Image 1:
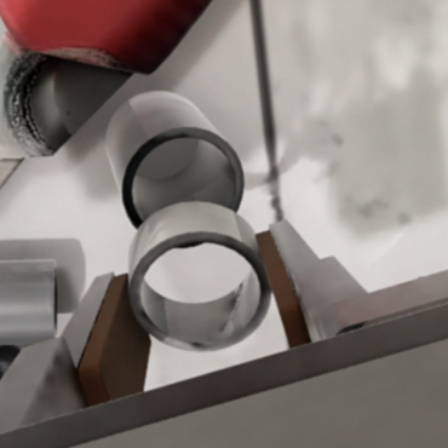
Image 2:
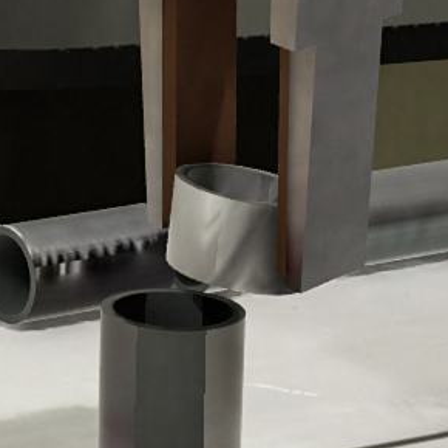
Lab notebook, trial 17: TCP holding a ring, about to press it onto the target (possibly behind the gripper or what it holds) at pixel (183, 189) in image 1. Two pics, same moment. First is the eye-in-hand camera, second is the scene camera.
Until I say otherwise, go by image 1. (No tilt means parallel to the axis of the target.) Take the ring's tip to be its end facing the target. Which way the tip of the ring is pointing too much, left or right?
It points too much to the right.
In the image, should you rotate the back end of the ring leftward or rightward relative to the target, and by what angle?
Rightward, 4°
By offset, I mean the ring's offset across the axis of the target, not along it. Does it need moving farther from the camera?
No.
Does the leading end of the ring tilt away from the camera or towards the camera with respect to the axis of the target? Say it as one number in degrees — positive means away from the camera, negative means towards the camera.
-3
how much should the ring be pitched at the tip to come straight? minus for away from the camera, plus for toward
-3°
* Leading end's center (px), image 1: (195, 257)
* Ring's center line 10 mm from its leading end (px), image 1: (198, 280)
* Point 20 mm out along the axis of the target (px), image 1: (195, 221)
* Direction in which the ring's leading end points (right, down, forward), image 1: [-0.05, -0.35, 0.94]
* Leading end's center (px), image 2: (234, 274)
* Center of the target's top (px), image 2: (173, 308)
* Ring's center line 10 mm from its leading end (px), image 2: (243, 220)
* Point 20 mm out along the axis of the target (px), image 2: (179, 199)
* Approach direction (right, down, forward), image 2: [-0.05, 0.96, 0.29]
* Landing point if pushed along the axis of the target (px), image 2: (233, 299)
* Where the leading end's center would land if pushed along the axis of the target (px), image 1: (192, 248)
